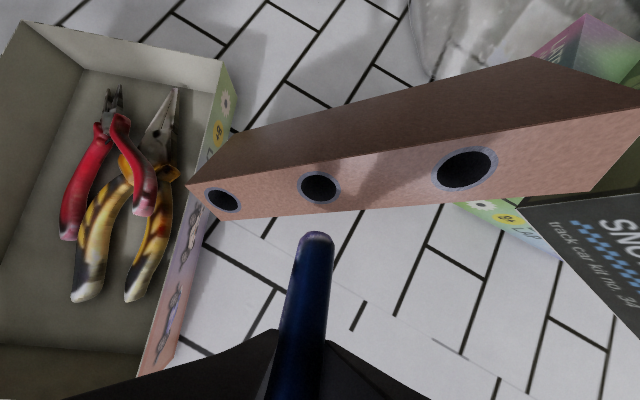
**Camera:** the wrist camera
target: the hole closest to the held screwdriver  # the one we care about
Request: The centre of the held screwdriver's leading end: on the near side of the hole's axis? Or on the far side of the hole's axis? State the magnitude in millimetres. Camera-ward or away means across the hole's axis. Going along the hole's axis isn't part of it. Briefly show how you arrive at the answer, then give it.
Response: Leading end at (318, 235), hole at (318, 189)
Gap along the axis ≈ 18.7 mm
Pushed straight in, it lands at (324, 201)
Its miss has a component of 11.3 px to the far side
Scale that way ≈ 1.52 px/mm
Offset = 11.3 / 1.52 = 7.4 mm
Final answer: far side, 7.4 mm
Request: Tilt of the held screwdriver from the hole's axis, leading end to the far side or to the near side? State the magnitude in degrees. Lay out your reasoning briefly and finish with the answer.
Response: Leading end at (318, 235)
30 mm back along its center line: (303, 321)
If it were straight, that would be at (302, 319)
The difference has a component of 1.9 px to the far side
At about 0.71 px/mm, that's 1.9 / 0.71 = 2.7 mm
Its tail end leans asin(2.7 / 30) = 5° that way, so its leading end points to the near side
Final answer: near side, 5°
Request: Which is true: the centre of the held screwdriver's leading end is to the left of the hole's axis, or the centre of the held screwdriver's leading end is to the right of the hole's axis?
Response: right
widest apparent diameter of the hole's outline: 36 px
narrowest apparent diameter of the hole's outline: 26 px
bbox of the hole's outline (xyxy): [300, 174, 336, 201]
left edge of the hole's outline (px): (300, 185)
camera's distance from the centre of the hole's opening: 8.4 cm
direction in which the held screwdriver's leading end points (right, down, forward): [0.15, -0.77, 0.62]
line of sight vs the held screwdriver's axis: 62°
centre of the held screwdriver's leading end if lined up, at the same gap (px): (310, 222)
